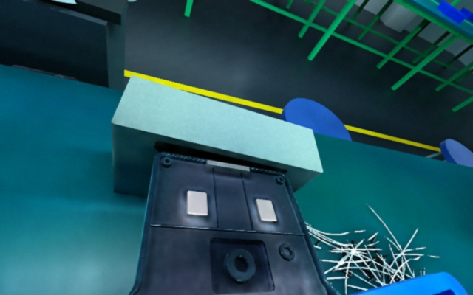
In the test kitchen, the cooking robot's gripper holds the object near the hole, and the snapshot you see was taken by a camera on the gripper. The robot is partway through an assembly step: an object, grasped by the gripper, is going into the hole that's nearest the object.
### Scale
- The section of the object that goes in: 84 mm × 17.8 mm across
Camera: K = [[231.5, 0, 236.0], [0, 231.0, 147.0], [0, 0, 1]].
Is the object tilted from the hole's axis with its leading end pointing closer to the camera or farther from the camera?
farther

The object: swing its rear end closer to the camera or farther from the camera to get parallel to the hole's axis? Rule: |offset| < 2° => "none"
farther

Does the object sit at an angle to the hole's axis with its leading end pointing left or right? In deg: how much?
7° left

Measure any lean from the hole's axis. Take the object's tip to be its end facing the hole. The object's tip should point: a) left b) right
b

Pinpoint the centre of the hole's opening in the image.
[223, 163]

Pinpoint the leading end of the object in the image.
[223, 171]

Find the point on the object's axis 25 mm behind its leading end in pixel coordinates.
[228, 205]

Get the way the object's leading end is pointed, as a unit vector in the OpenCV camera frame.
[-0.14, -0.68, 0.72]

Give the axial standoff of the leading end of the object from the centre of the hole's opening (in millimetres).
4

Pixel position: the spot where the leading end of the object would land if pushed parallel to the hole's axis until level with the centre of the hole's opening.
[223, 165]

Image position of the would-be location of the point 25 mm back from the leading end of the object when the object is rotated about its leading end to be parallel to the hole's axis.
[222, 209]
